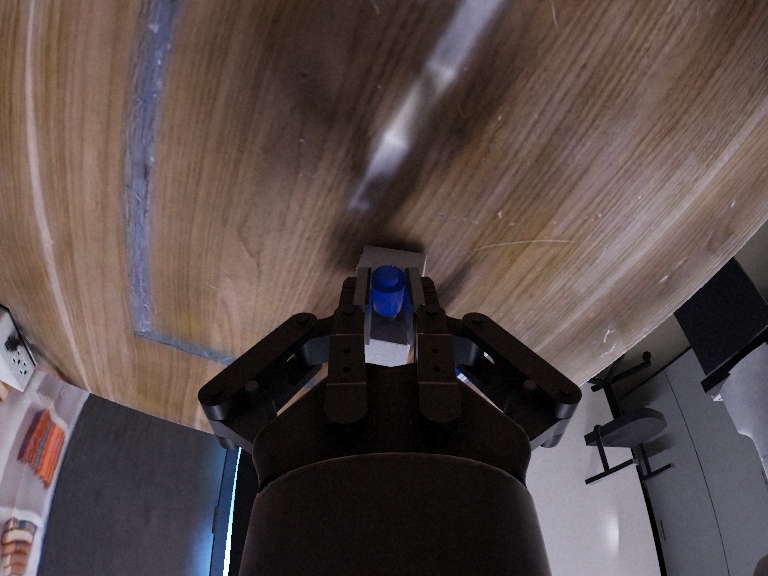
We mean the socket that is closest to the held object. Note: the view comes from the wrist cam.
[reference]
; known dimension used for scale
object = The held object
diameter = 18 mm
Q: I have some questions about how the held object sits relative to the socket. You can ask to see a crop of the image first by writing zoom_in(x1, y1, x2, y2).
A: zoom_in(340, 240, 450, 350)
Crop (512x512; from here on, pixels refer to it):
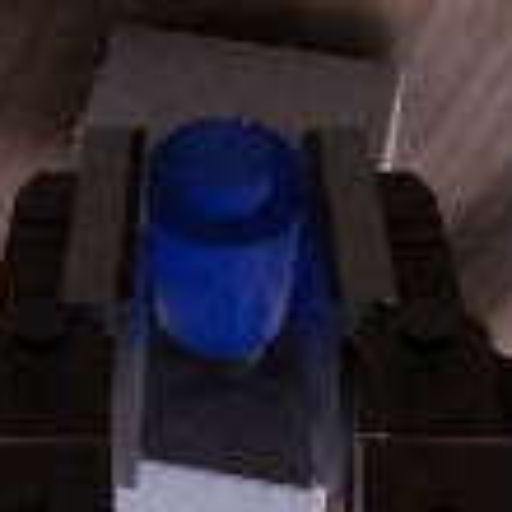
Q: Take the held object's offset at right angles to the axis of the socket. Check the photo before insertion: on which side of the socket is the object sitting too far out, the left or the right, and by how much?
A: The right, 5.0 mm
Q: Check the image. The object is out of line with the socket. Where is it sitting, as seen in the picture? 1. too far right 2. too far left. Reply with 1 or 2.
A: 1
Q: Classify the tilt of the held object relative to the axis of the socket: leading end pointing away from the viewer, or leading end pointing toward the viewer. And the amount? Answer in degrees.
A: 9° away
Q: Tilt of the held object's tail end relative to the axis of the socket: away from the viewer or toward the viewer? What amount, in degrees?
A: 9° toward
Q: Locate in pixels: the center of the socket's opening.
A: (178, 333)
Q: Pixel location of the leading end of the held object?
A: (221, 303)
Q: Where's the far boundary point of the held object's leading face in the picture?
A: (222, 249)
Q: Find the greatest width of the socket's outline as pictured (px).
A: 171
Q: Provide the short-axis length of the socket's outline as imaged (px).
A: 128
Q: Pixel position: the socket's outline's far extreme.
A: (180, 271)
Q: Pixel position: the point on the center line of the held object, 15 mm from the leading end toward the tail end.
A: (224, 228)
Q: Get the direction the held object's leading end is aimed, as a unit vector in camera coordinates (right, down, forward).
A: [-0.01, 0.59, 0.81]
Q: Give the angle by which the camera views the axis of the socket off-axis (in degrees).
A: 41
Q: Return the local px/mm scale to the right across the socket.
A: 8.5
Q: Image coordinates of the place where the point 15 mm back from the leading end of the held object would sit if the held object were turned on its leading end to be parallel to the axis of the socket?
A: (225, 212)
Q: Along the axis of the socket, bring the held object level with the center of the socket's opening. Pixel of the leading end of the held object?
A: (221, 321)
